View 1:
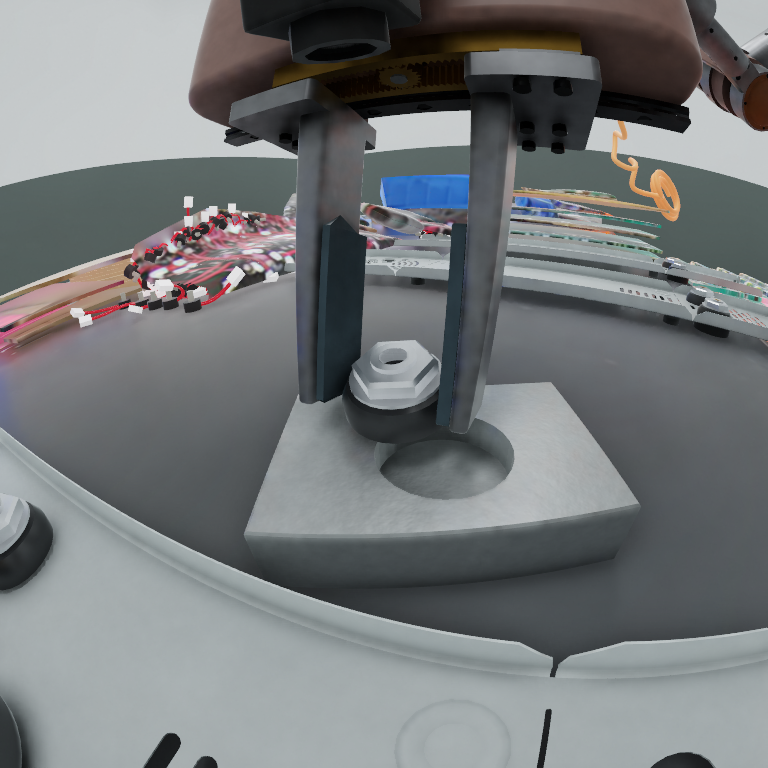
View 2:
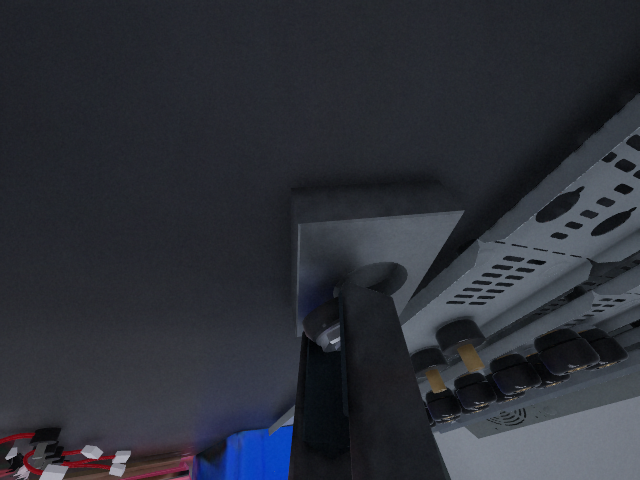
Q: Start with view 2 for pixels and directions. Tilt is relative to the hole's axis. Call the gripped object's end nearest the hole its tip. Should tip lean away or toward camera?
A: away
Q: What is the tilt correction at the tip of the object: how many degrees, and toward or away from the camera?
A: 8° away from the camera
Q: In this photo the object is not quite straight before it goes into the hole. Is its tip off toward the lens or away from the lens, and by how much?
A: Toward the lens, 8°
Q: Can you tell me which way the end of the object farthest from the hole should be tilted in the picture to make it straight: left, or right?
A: Left
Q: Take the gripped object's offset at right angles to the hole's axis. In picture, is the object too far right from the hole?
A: No
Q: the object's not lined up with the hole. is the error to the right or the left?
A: to the left
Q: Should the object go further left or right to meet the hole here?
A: right
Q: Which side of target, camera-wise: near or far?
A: Far.
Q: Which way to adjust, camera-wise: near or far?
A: Near.
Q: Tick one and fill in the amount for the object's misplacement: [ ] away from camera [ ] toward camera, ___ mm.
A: Away from camera, 4.4 mm
